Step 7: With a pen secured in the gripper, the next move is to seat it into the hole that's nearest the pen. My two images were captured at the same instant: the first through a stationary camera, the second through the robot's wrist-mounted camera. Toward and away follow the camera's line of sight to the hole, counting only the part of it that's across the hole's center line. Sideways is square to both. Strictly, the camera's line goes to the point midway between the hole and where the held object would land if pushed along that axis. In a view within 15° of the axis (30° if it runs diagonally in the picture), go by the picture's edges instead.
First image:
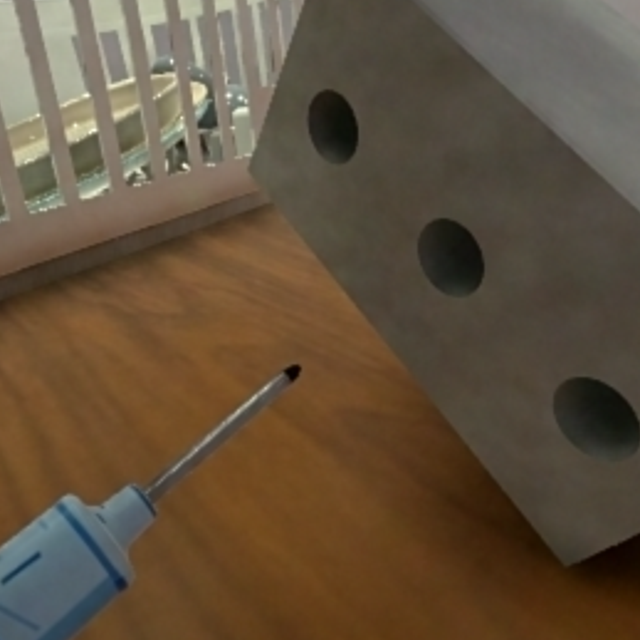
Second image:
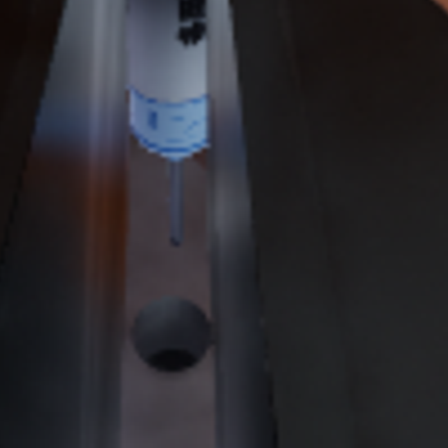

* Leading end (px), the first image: (298, 367)
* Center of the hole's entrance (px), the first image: (449, 258)
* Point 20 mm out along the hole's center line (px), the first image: (341, 313)
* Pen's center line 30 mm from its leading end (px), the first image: (27, 600)
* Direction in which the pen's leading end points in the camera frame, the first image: [0.64, -0.49, 0.60]
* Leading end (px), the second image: (176, 243)
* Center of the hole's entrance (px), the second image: (171, 334)
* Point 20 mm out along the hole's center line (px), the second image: (170, 290)
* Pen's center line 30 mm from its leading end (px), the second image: (174, 82)
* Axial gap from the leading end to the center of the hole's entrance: 26.5 mm
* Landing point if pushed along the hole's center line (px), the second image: (177, 308)
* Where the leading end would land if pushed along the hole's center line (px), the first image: (448, 284)
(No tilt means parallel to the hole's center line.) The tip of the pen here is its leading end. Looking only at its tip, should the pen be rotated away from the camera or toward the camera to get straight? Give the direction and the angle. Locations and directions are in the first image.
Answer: Away from the camera, 6°
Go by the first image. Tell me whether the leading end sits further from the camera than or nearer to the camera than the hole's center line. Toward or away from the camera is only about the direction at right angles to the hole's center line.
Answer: Further
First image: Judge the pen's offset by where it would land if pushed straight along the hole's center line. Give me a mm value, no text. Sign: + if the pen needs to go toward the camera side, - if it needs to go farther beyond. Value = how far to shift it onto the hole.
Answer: 2.5
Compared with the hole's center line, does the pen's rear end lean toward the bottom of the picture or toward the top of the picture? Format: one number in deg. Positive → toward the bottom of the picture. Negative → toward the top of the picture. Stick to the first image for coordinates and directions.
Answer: 11
